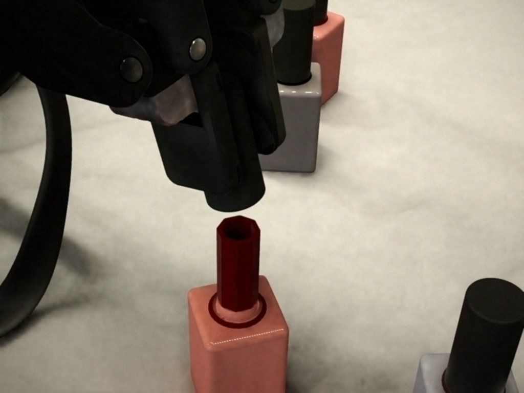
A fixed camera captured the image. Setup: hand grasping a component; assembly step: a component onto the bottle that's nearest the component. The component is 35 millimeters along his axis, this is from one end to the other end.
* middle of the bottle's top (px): (238, 229)
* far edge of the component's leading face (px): (236, 177)
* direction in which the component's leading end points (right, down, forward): [0.19, 0.80, 0.58]
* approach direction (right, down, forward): [-0.03, 0.77, 0.64]
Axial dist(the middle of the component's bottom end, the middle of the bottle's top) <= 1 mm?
no
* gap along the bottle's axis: 14.3 mm
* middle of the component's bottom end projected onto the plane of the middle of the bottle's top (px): (235, 232)
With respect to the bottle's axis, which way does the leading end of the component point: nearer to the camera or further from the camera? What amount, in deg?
nearer, 4.0 deg
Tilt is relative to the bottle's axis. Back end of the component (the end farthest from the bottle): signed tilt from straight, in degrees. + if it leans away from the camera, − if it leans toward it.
4.0°
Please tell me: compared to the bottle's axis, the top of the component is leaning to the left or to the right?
left
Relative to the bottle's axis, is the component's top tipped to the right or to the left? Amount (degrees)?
left, 12.2 deg
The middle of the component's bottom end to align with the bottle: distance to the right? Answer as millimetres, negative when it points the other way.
+0.8
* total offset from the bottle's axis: 1.6 mm
